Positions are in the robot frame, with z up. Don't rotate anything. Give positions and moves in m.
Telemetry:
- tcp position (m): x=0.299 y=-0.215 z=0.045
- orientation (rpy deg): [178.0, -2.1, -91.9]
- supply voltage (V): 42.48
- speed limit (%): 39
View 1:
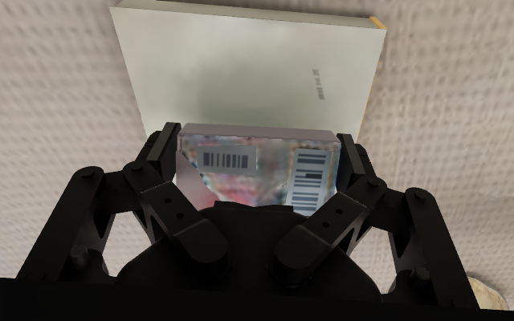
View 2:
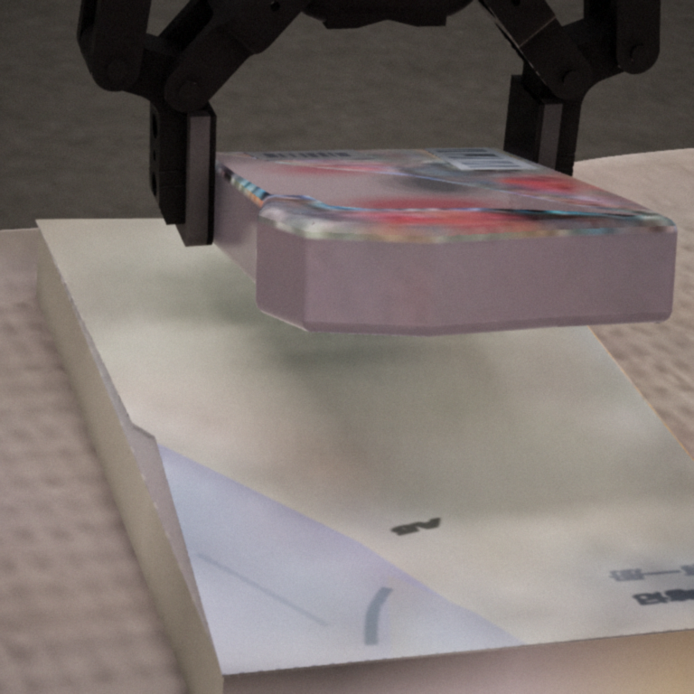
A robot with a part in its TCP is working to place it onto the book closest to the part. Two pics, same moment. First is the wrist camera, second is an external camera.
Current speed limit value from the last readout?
39%
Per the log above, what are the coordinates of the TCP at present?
x=0.299 y=-0.215 z=0.045
